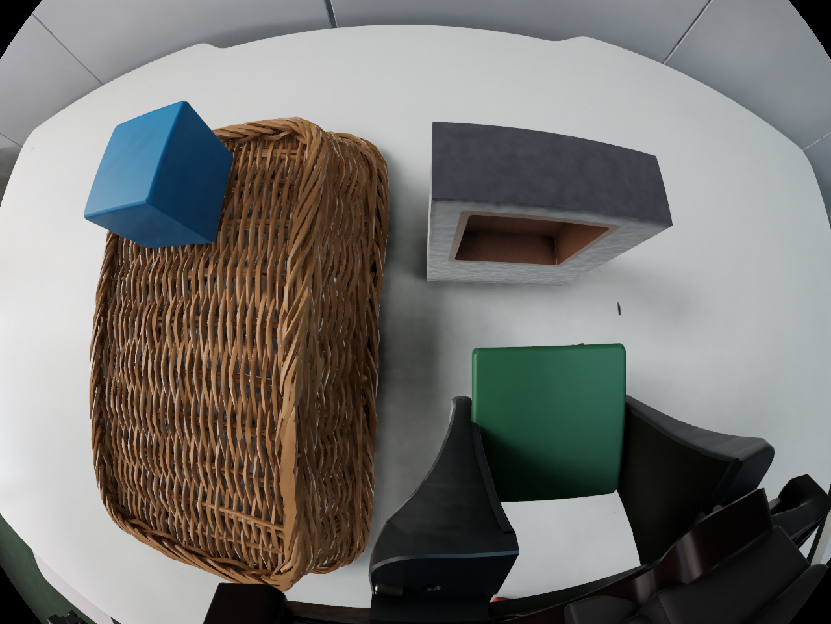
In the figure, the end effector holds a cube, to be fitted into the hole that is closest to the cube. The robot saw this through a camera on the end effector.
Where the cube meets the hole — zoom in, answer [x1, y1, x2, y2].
[320, 120, 810, 610]
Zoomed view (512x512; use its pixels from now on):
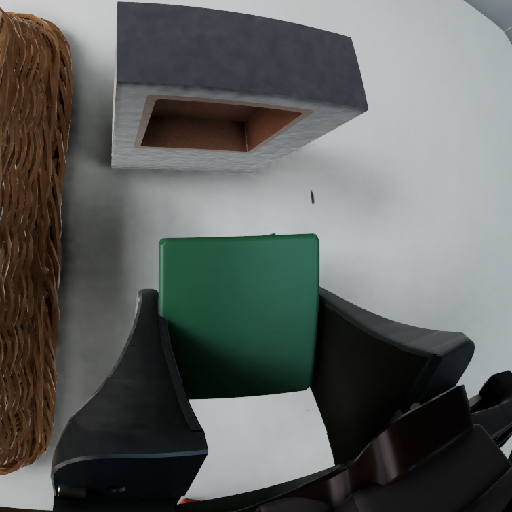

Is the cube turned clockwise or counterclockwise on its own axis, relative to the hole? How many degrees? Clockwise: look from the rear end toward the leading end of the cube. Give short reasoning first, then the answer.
Across its leading end, its midline runs from (159, 239) to (292, 235)
Matched to the hole, that would run from (160, 239) to (287, 235)
So it's rolled about 9° counterclockwise
=> counterclockwise, 9°

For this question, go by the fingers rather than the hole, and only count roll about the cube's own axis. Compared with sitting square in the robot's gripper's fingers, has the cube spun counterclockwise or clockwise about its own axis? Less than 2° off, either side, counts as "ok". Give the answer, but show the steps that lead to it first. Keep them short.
Across its leading end, its midline runs from (159, 239) to (292, 235)
Square in the fingers, that would run from (160, 239) to (287, 235)
So it's rolled about 10° counterclockwise
=> counterclockwise

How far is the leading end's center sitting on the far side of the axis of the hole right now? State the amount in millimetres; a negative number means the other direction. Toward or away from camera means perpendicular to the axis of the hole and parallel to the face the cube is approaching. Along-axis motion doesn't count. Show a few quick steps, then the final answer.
Leading end at (228, 237), hole at (212, 130)
Gap along the axis ≈ 41.4 mm
Pushed straight in, it lands at (224, 125)
Its miss has a component of 4.6 px closer to the camera
Scale that way ≈ 0.86 px/mm
Offset = 4.6 / 0.86 = 5.3 mm
=> -5.3

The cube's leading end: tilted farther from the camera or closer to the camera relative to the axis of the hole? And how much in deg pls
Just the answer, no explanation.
closer, 1°

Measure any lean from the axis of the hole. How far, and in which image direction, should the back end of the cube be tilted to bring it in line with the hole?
2° to the left

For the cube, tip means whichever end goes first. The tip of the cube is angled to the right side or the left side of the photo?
It is angled to the left side.
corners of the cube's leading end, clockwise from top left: (158, 237), (320, 232), (271, 237), (159, 240)
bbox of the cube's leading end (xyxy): [158, 232, 320, 240]
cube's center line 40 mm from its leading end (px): (225, 348)
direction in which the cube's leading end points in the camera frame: [0.00, -0.99, 0.13]
